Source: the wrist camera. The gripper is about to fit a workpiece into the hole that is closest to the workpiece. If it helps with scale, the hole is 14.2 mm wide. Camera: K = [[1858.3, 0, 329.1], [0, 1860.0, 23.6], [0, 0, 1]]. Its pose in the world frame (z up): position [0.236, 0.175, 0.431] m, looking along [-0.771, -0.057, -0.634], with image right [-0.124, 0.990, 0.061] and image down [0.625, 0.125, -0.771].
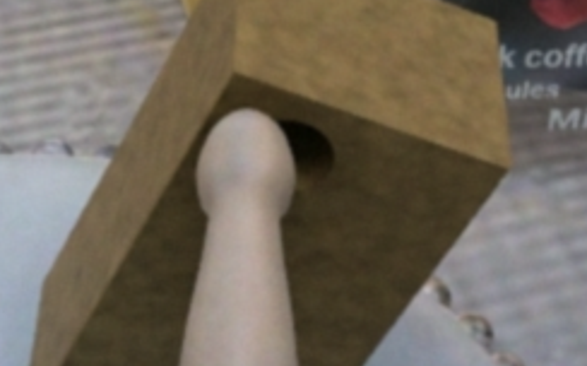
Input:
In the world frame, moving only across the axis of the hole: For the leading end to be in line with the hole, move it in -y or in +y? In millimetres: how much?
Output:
6 mm +y
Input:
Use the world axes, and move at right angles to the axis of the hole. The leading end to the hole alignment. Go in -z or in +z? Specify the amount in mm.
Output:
7 mm -z
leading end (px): (247, 122)
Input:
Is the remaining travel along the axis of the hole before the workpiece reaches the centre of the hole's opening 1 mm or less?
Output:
yes
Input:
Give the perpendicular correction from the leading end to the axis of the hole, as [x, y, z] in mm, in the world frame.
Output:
[-0.7, 5.5, -7.2]
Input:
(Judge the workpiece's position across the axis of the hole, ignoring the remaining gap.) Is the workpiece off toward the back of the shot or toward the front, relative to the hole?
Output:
Toward the front
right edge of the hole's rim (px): (334, 158)
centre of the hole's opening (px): (285, 156)
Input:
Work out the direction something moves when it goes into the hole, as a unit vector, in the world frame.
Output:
[-0.99, -0.13, 0.00]
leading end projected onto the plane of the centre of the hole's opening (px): (247, 118)
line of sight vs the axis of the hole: 44°
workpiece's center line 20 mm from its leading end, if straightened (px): (243, 223)
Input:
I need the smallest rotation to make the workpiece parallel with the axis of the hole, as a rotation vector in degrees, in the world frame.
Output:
[0, 0, 0]
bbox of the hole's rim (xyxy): [235, 120, 334, 192]
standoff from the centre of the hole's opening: 1 mm
